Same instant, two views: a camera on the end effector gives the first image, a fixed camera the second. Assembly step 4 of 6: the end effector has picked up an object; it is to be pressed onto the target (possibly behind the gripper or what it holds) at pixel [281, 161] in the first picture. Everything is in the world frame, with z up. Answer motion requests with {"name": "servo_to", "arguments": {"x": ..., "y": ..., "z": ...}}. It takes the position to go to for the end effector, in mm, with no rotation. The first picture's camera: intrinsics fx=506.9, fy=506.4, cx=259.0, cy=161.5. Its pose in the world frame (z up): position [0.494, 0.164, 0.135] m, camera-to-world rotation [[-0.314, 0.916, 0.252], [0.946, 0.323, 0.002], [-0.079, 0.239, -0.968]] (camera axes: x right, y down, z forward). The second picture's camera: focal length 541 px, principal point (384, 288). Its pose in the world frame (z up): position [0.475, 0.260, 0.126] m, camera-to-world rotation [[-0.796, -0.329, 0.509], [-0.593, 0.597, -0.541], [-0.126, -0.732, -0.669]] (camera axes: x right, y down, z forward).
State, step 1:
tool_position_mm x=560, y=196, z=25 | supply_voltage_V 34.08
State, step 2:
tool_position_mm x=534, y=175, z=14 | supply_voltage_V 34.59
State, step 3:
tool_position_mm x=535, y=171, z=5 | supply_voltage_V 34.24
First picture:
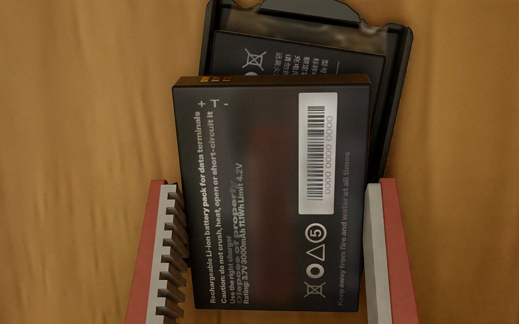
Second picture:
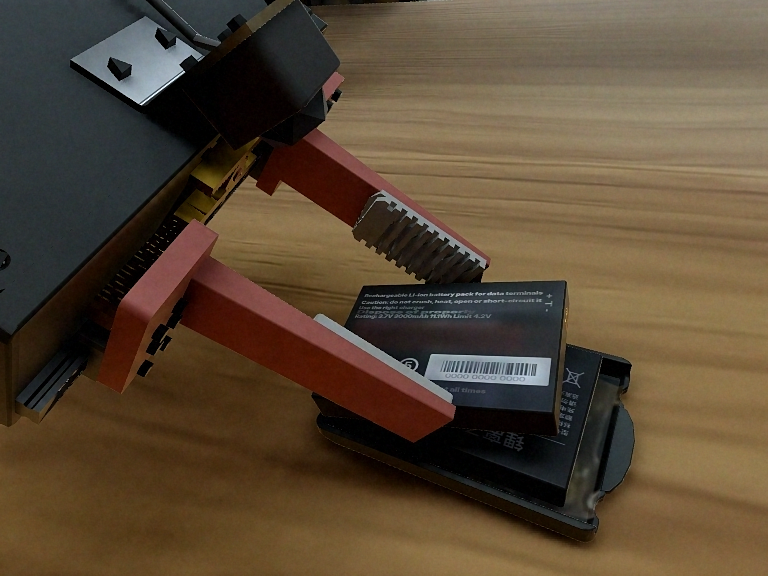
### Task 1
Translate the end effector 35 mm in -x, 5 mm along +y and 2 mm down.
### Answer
{"name": "servo_to", "arguments": {"x": 500, "y": 176, "z": 3}}

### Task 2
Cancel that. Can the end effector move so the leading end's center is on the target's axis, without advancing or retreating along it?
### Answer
{"name": "servo_to", "arguments": {"x": 527, "y": 170, "z": 5}}
